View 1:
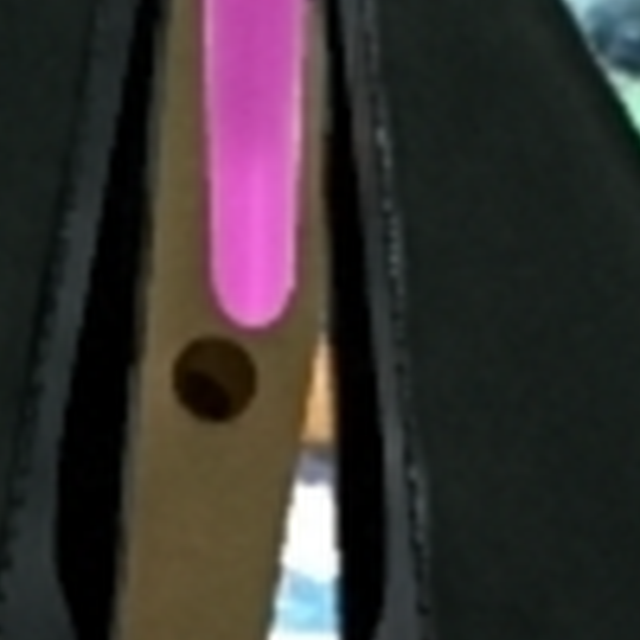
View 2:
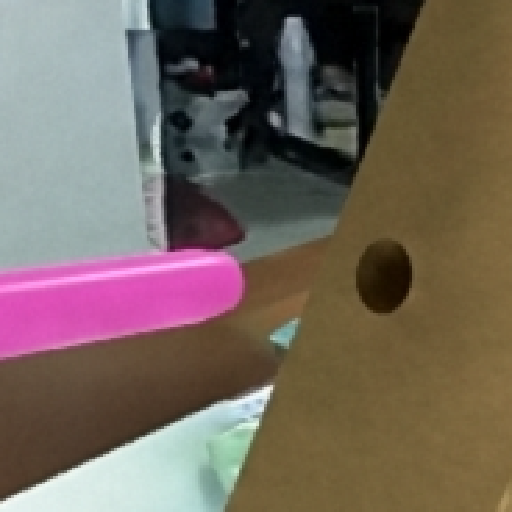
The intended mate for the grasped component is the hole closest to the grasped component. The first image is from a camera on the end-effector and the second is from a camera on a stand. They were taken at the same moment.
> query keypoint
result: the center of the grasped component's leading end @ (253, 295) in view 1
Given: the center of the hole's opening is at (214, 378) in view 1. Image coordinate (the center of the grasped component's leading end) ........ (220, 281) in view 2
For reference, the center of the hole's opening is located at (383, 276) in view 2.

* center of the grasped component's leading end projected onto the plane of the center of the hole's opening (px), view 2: (380, 296)
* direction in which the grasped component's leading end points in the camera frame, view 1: [-0.01, 0.55, 0.83]
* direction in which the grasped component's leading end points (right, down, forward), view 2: [0.53, -0.16, 0.83]

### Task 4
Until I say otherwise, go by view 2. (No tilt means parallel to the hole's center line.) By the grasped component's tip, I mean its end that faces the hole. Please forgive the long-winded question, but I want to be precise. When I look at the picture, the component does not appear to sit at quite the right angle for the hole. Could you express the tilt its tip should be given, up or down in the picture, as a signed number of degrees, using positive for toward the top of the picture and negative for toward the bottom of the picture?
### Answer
-9.6°

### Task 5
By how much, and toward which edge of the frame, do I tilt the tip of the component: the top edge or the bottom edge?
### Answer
9.6° toward the bottom edge

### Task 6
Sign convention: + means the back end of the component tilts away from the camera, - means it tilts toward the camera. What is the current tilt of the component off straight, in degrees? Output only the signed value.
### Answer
-8.1

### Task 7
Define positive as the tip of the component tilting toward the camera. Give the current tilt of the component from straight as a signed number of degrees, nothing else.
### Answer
-8.1
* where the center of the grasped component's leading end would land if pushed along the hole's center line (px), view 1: (212, 355)
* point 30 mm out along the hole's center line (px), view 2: (177, 253)
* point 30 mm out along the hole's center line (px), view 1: (267, 304)
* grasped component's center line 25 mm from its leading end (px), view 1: (253, 179)
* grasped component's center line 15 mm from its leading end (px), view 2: (111, 298)

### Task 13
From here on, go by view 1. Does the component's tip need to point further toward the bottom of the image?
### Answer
No

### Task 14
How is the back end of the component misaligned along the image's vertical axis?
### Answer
Tilted up
